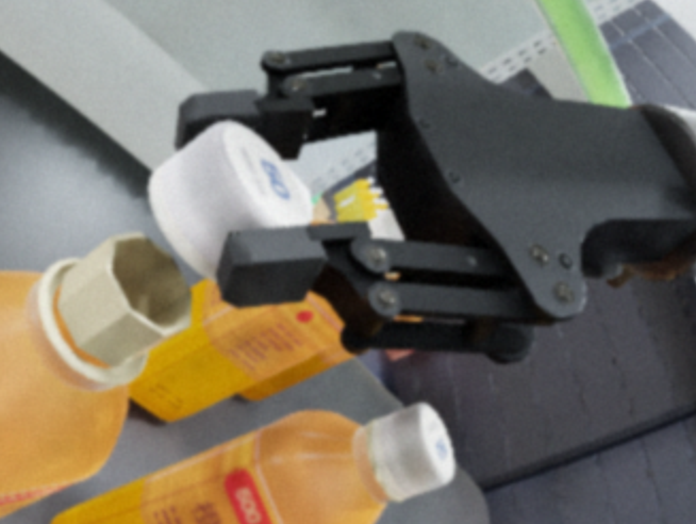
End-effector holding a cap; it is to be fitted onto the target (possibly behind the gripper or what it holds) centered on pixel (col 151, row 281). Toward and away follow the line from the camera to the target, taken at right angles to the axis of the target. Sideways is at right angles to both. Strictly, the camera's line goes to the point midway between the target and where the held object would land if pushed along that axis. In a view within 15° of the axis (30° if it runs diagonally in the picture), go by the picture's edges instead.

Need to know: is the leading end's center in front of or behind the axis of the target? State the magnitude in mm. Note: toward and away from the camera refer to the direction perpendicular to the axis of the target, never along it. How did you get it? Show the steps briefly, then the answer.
Leading end at (200, 224), target at (151, 281)
Gap along the axis ≈ 9.4 mm
Pushed straight on, it lands at (171, 244)
Its miss has a component of 37.8 px away from the viewer
Scale that way ≈ 2.37 px/mm
Offset = 37.8 / 2.37 = 15.9 mm
Final answer: 15.9 mm behind
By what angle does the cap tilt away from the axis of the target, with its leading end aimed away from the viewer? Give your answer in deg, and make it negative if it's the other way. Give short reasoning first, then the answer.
If it were straight, the cap would be seen about 62° from end-on
It's seen about 62° from end-on
Its tail end leans 62 - 62 = 0°
Final answer: 0
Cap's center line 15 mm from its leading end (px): (248, 190)
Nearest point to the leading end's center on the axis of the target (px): (181, 261)
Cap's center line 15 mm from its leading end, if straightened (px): (248, 190)
